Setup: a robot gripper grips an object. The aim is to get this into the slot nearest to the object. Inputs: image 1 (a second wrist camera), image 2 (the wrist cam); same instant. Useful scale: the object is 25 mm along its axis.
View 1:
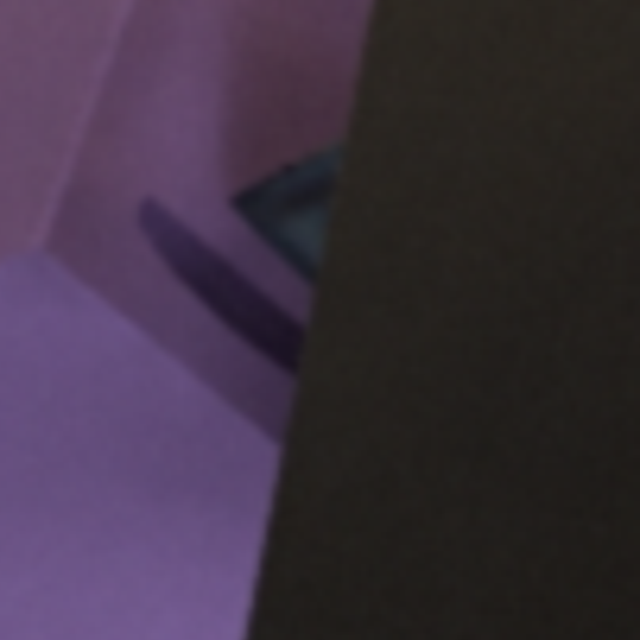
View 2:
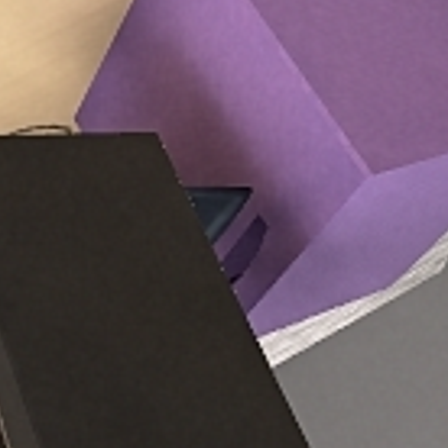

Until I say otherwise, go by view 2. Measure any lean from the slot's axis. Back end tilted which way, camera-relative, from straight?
Away from the camera.
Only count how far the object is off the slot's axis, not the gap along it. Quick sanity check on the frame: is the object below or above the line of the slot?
Above
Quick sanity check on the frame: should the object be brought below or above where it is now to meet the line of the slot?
Below
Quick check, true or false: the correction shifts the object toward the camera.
False
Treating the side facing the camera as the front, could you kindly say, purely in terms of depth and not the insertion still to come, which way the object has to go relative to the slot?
Toward the back
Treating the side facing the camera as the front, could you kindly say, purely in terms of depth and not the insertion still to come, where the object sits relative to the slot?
In front of it
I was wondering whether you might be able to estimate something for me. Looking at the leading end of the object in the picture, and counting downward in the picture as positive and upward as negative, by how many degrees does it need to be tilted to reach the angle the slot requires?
-14°
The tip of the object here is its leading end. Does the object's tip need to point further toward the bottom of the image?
No
